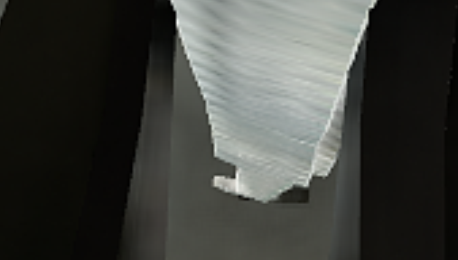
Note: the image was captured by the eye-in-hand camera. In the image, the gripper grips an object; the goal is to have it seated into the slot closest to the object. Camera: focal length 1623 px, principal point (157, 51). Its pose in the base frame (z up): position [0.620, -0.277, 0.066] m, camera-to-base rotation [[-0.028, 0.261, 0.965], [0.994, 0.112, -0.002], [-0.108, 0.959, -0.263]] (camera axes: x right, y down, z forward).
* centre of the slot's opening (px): (274, 190)
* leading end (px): (242, 190)
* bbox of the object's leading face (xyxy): [215, 178, 268, 203]
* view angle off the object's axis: 6°
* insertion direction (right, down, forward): [0.25, 0.28, 0.93]
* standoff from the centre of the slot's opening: 6.3 mm
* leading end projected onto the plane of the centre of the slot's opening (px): (253, 202)
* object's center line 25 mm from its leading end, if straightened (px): (191, 139)
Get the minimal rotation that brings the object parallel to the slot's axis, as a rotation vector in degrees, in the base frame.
[1, -5, 13]
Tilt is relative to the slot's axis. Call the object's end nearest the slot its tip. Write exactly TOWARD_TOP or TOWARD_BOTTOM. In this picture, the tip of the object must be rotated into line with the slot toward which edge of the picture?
TOWARD_BOTTOM
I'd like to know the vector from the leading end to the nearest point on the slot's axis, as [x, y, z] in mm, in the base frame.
[-0.6, 2.3, -1.4]
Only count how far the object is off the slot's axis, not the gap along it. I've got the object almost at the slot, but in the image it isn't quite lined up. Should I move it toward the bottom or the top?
top
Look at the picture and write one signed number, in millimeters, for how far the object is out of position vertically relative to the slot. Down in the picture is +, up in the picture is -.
+1.2 mm
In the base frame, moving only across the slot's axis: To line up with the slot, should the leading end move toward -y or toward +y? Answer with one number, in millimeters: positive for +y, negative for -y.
+2.3
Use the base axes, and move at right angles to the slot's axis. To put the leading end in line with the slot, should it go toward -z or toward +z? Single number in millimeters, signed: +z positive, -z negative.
-1.4
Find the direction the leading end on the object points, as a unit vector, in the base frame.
[0.99, 0.05, -0.09]
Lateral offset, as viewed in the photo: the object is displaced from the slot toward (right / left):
Left
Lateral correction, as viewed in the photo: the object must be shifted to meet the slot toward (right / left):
Right
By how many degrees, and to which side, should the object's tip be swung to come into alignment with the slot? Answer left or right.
12 degrees, right
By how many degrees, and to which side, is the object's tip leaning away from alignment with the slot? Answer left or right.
12 degrees, left
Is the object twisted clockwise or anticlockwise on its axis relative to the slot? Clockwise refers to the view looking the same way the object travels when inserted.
clockwise
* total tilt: 14°
